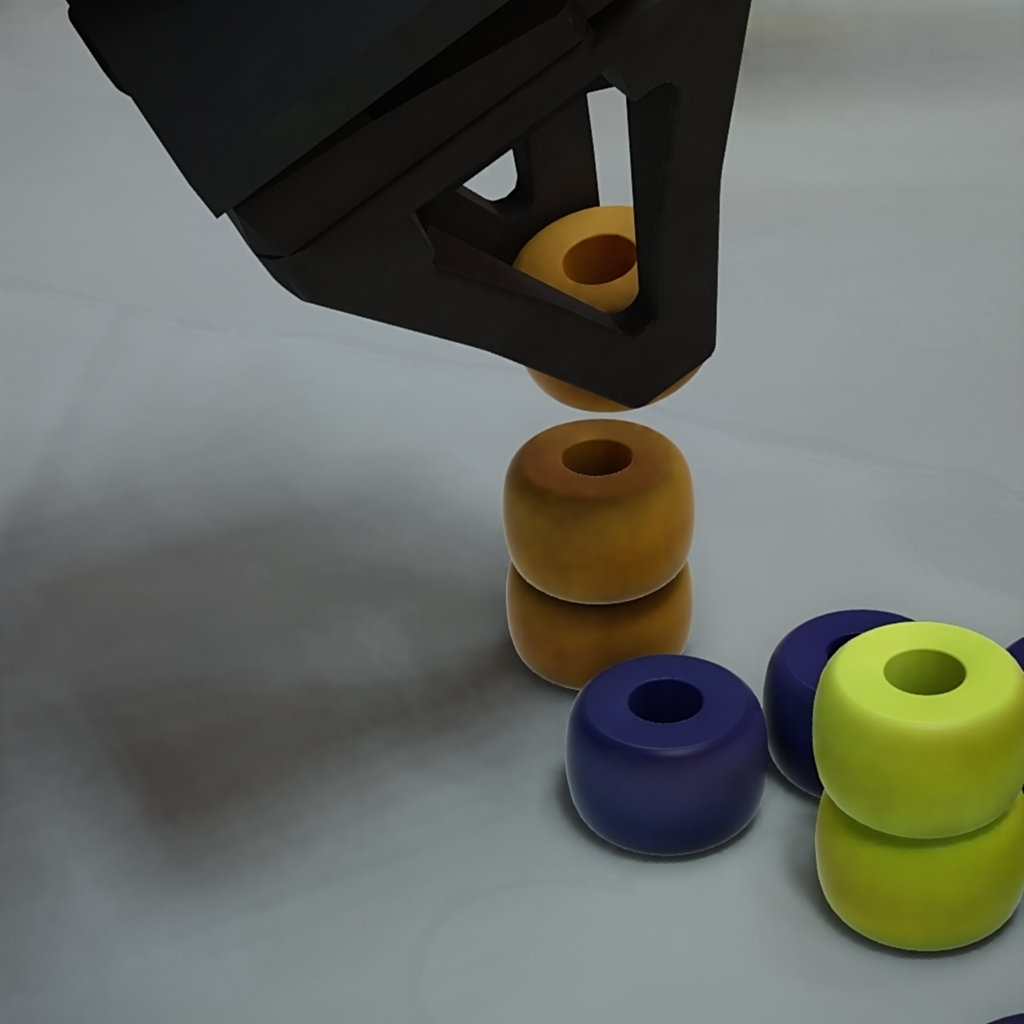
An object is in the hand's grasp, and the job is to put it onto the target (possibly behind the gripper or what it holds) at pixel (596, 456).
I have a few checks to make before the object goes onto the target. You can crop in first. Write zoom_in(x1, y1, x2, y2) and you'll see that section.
zoom_in(350, 120, 850, 620)
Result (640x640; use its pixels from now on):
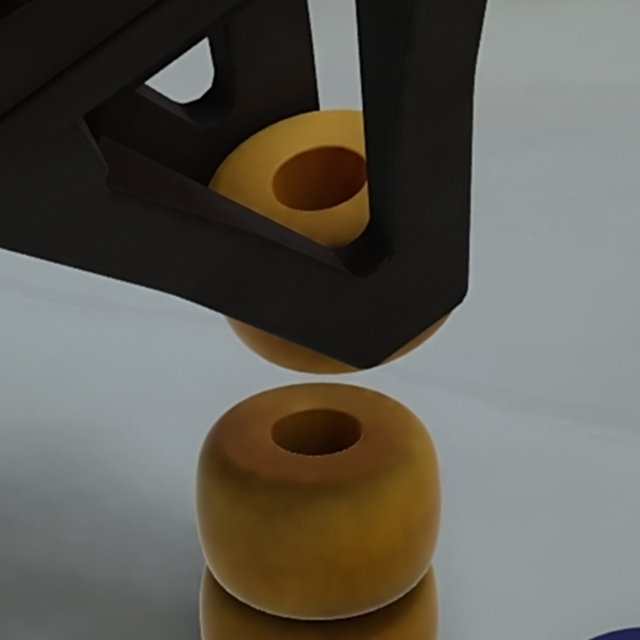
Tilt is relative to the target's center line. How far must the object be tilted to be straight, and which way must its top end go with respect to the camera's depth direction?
13.0 degrees, top end away from the camera
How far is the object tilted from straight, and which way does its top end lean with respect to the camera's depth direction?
13.0 degrees, top end toward the camera
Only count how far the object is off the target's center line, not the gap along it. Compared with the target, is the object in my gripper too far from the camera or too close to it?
It's too close to the camera.
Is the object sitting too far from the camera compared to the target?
No
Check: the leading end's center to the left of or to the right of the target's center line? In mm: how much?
4 mm right
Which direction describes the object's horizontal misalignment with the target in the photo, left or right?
Right
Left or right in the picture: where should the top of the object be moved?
Right
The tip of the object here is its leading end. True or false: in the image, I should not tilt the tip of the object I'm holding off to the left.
False
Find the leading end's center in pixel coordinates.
(348, 303)
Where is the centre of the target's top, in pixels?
(316, 430)
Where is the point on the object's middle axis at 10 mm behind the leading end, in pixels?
(333, 236)
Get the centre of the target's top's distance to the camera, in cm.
41.8 cm
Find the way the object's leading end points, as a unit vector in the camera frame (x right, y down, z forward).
[0.20, 0.70, 0.69]
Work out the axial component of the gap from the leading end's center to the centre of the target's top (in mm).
19
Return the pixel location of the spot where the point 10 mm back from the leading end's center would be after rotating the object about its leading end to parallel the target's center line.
(346, 223)
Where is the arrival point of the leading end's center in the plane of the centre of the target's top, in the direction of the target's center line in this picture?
(352, 446)
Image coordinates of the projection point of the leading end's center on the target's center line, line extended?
(311, 288)
